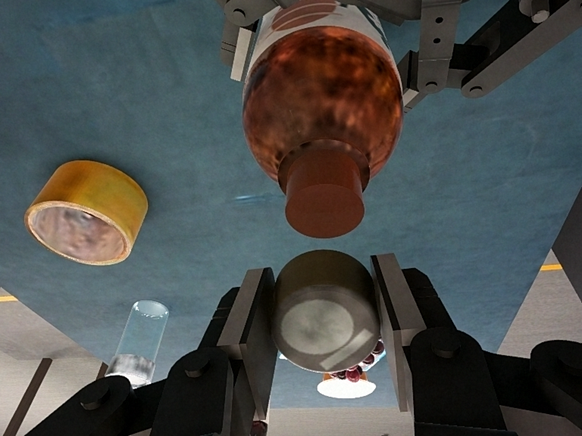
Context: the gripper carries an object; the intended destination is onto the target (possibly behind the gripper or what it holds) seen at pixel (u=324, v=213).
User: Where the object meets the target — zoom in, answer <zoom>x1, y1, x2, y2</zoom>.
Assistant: <zoom>160, 80, 420, 340</zoom>
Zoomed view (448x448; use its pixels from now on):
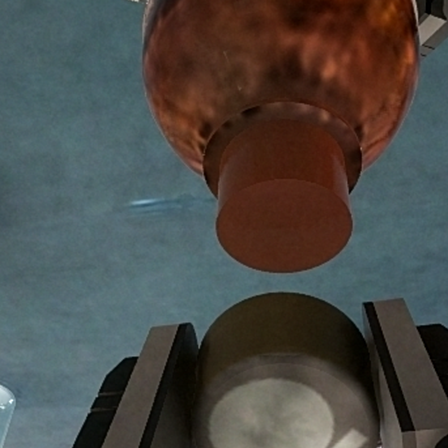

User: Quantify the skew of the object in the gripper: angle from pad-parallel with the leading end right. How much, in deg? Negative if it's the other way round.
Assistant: 0

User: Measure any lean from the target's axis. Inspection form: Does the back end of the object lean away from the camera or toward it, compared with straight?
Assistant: The back end leans 25° toward the camera.

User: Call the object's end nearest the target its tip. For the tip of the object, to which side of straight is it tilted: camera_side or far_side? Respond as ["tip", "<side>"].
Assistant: ["tip", "far_side"]

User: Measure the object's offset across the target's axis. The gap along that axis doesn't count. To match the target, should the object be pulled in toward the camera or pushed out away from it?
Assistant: Pulled in

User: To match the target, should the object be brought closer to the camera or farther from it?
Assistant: Closer

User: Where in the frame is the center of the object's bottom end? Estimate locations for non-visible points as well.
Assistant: (283, 368)

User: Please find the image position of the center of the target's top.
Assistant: (283, 229)

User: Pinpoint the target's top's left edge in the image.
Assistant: (215, 232)

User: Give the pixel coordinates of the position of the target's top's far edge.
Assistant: (284, 273)

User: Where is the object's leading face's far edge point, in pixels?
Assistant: (285, 438)

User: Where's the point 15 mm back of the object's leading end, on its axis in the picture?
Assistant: (284, 422)

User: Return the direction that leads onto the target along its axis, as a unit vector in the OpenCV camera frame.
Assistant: [0.04, -0.73, 0.68]

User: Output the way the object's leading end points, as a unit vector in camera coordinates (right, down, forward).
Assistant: [0.07, -0.37, 0.93]

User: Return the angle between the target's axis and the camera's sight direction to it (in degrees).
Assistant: 46°

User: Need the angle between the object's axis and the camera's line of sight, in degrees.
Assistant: 33°

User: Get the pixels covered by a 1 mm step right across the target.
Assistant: 5.5

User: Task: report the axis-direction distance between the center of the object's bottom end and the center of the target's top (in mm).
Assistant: 20.5 mm

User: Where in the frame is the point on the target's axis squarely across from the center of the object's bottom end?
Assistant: (286, 321)

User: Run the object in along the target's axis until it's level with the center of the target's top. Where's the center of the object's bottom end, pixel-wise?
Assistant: (280, 279)
